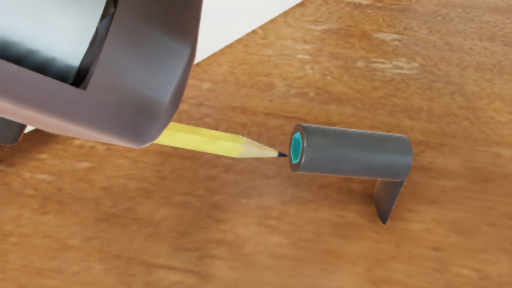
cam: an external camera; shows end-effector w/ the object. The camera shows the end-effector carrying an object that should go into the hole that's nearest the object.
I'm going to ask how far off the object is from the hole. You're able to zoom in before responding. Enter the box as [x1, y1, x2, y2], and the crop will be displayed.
[200, 100, 320, 220]
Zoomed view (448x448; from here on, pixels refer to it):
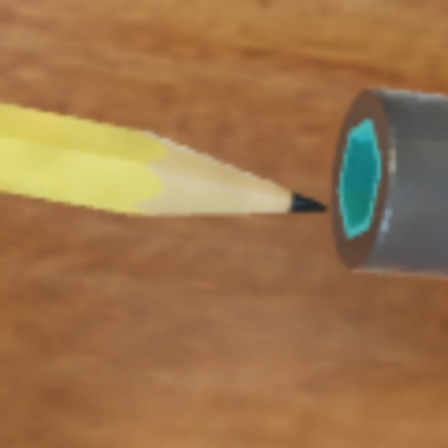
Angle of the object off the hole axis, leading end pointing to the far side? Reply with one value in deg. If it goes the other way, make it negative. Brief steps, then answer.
If it were straight, the object would be seen about 73° from end-on
It's seen about 64° from end-on
Its back end leans 73 - 64 = 9° to the near side, so its leading end points to the far side
So: 9
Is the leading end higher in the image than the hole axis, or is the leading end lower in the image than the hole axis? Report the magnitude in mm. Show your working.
Leading end at (328, 209), hole at (358, 178)
Gap along the axis ≈ 2.9 mm
Pushed straight in, it lands at (357, 211)
Its miss has a component of 33.0 px toward the bottom of the picture
Scale that way ≈ 10.58 px/mm
Offset = 33.0 / 10.58 = 3.1 mm
So: 3.1 mm lower
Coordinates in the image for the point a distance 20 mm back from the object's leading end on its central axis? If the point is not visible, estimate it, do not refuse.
(130, 171)
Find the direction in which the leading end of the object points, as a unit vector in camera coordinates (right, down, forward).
[0.91, 0.18, 0.37]
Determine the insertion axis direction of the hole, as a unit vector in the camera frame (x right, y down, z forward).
[0.97, 0.09, 0.23]
